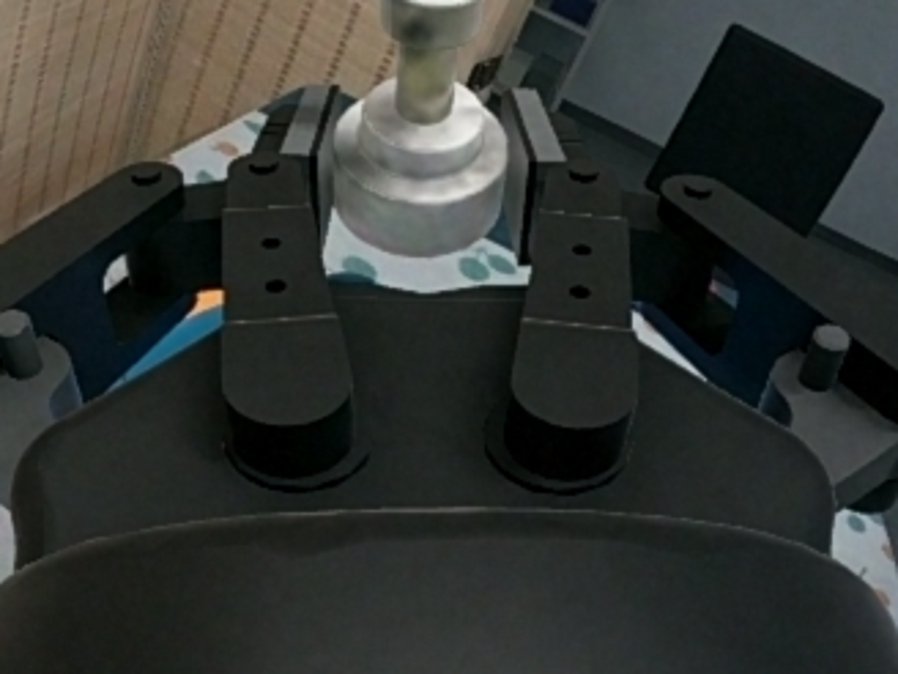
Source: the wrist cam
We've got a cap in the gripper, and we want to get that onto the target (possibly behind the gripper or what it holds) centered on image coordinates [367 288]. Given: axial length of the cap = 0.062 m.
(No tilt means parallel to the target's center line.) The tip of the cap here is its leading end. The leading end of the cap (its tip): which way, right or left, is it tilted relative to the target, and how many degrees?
Right, 15°
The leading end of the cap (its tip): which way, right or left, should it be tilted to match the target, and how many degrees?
Left, 15°
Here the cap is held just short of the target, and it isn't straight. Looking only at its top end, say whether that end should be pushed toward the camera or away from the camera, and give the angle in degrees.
Away from the camera, 21°
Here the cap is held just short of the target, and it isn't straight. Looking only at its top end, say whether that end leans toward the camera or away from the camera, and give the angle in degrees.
Toward the camera, 21°
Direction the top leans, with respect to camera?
Toward the camera.
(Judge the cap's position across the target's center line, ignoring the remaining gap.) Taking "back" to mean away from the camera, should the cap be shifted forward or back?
back
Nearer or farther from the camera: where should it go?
farther
